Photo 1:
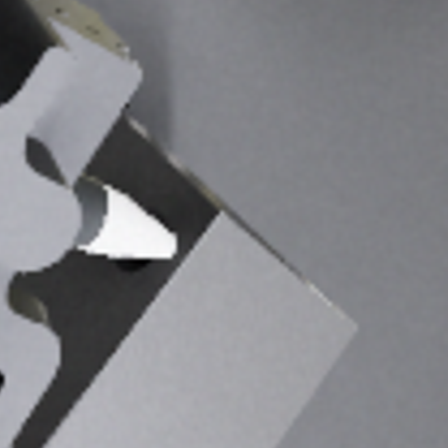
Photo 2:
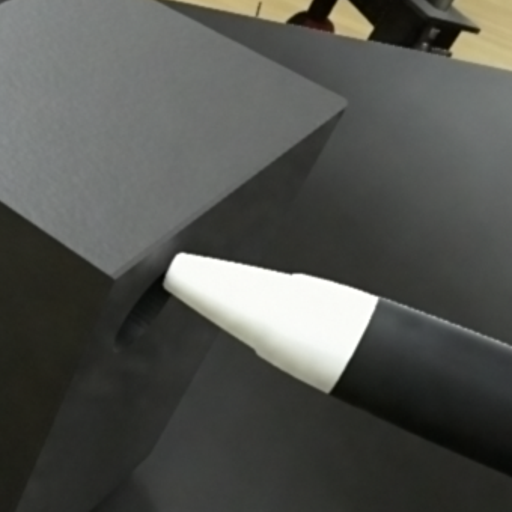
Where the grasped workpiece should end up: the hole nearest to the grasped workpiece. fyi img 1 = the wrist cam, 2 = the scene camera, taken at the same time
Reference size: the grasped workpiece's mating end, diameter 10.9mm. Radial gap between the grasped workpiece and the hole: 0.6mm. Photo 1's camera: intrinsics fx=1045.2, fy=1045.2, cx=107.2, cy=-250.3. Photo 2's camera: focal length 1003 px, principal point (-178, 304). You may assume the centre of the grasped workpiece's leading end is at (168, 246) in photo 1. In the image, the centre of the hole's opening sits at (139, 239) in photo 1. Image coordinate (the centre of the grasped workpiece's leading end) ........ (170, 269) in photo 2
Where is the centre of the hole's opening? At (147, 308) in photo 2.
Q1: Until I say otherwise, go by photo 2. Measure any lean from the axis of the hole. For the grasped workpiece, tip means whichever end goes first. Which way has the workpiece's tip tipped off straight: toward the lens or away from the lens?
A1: Toward the lens, by 7°.

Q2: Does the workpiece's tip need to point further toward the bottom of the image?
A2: No

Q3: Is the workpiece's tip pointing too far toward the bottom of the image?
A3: Yes

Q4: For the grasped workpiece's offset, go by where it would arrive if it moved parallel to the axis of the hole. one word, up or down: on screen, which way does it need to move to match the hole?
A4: down

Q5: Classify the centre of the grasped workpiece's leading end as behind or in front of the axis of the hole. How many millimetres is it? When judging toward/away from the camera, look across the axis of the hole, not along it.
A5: in front, 8 mm

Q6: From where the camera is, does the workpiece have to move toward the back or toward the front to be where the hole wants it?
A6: back
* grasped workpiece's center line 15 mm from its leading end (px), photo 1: (103, 220)
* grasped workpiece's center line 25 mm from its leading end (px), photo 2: (425, 376)
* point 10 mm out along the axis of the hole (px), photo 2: (224, 361)
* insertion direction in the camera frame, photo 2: [-0.68, -0.57, 0.46]
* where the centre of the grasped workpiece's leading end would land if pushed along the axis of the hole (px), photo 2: (159, 262)
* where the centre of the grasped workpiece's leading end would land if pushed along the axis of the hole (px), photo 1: (173, 250)

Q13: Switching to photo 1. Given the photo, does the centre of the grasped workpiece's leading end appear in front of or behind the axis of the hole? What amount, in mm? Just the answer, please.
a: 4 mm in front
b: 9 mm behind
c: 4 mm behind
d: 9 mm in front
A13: d
